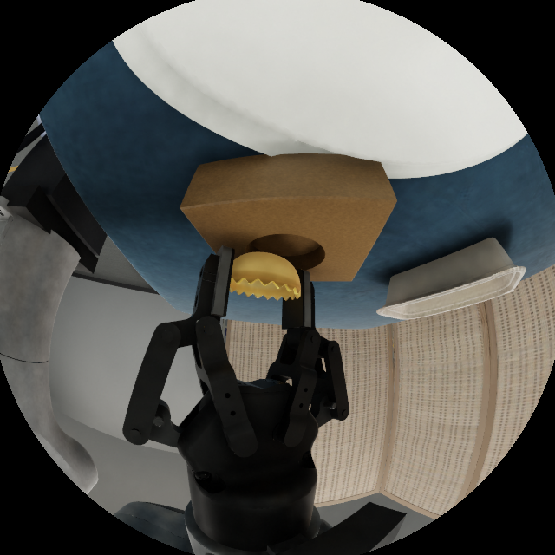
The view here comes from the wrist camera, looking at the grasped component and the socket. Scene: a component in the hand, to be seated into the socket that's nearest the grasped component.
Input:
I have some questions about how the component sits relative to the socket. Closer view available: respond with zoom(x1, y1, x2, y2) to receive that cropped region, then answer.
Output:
zoom(150, 170, 360, 380)
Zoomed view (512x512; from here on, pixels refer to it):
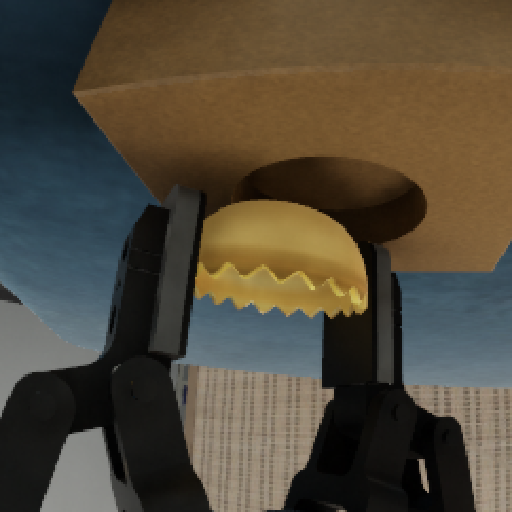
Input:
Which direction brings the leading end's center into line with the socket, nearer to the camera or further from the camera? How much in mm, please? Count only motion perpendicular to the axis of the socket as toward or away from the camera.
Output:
1.4 mm nearer
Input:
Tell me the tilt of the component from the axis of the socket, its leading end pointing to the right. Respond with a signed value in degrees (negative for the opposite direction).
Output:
3
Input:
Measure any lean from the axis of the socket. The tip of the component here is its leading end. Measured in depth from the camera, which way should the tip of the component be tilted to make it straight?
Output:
Away from the camera
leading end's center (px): [281, 217]
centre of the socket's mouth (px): [329, 210]
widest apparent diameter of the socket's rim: 196 px
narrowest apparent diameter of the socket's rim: 93 px
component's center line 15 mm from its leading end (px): [273, 275]
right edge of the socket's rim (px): [424, 217]
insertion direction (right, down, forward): [0.05, -0.93, 0.36]
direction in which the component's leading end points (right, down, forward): [0.11, -0.96, 0.26]
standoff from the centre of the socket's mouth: 2.1 mm
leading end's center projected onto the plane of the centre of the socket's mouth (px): [281, 210]
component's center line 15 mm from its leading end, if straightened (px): [276, 273]
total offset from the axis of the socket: 12.0 mm
